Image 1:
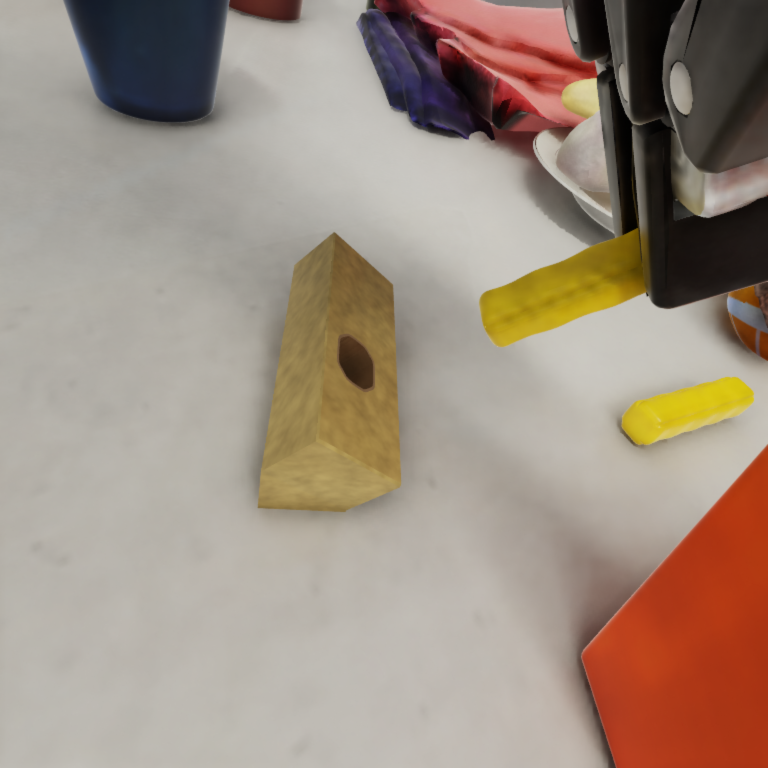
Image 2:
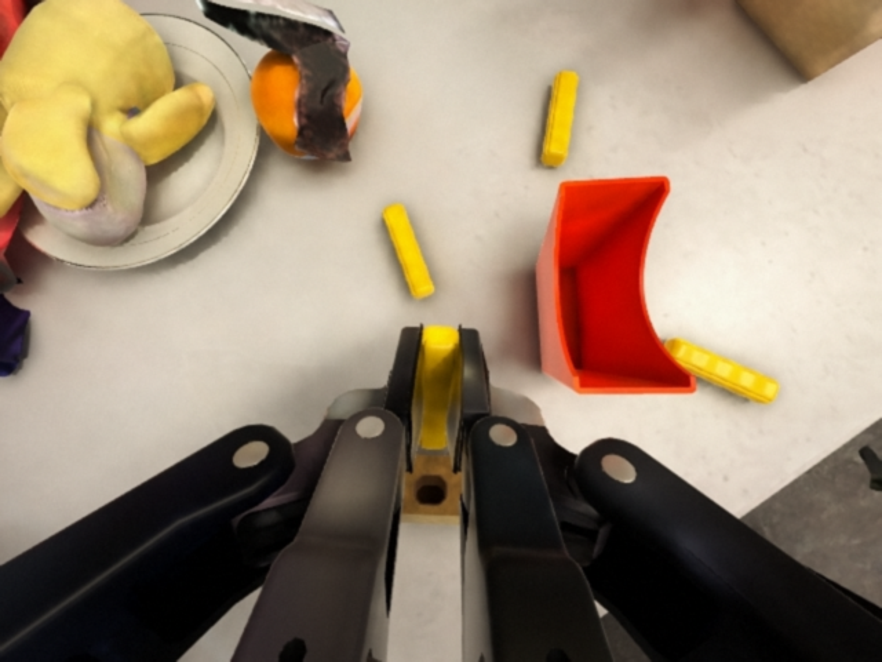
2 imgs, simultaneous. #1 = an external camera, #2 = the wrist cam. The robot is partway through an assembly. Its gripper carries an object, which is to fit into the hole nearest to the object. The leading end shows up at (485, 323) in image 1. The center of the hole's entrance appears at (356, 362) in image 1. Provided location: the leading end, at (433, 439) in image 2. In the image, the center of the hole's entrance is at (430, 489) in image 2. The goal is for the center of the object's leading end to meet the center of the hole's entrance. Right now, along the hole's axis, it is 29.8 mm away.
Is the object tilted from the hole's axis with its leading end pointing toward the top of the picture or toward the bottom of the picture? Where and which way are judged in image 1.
Up
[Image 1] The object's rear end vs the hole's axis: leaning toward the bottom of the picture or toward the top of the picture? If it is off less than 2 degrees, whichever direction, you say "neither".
Down
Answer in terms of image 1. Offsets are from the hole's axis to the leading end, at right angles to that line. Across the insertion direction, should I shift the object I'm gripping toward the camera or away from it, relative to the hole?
I should shift it toward the camera.
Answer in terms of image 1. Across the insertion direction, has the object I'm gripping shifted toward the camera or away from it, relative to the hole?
It has shifted away from the camera.
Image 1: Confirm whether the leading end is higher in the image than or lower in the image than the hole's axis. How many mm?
8 mm lower
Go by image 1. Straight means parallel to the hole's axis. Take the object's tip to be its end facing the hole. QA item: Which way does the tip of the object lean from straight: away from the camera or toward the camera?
The tip leans 6.9° toward the camera.
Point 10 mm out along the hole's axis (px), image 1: (388, 342)
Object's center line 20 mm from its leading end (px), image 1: (577, 286)
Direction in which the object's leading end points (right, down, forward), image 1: [-0.86, 0.33, 0.39]
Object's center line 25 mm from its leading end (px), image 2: (436, 397)
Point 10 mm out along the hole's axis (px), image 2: (431, 482)
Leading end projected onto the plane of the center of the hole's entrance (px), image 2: (431, 466)
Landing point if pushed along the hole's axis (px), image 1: (384, 381)
